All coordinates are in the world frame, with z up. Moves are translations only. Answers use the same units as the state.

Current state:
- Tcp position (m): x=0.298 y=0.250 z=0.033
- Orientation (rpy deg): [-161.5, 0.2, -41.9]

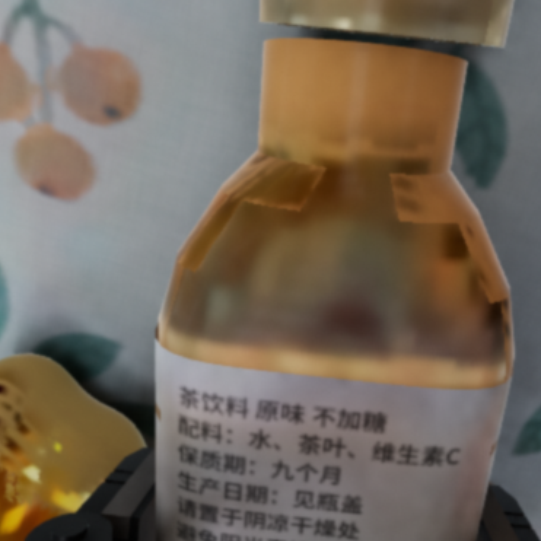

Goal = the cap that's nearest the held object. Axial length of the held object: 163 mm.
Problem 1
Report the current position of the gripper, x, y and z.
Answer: x=0.298 y=0.250 z=0.033
